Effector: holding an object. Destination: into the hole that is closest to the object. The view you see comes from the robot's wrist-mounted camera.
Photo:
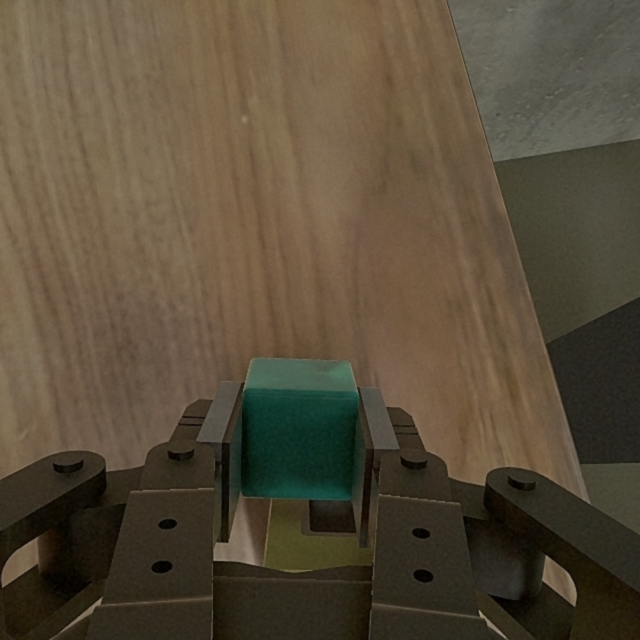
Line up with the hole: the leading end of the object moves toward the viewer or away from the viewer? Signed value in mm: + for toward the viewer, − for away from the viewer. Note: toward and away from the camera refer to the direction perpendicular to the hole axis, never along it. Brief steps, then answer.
Leading end at [296, 474], hole at [364, 507]
Gap along the axis ≈ 7.3 mm
Pushed straight in, it lands at [295, 502]
Its miss has a component of 1.5 px away from the viewer
Scale that way ≈ 1.68 px/mm
Offset = 1.5 / 1.68 = 0.9 mm
Answer: 0.9

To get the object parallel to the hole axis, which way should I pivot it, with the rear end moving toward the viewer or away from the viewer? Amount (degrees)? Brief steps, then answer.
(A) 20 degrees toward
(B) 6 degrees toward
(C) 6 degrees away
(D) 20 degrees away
Leading end at [296, 474]
20 mm back along its center line: [300, 400]
If it were straight, that would be at [299, 397]
The difference has a component of 2.3 px toward the viewer
At about 1.07 px/mm, that's 2.3 / 1.07 = 2.1 mm
Its rear end leans asin(2.1 / 20) = 6° that way, so its leading end points away from the viewer
Answer: C

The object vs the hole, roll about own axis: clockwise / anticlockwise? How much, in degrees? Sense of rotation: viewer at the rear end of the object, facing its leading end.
anticlockwise, 1 degree

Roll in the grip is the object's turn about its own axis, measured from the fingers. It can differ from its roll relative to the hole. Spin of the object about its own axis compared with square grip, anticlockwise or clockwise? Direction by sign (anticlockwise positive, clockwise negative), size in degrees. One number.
1
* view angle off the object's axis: 62 degrees
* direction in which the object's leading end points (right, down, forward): [-0.05, 0.97, 0.24]
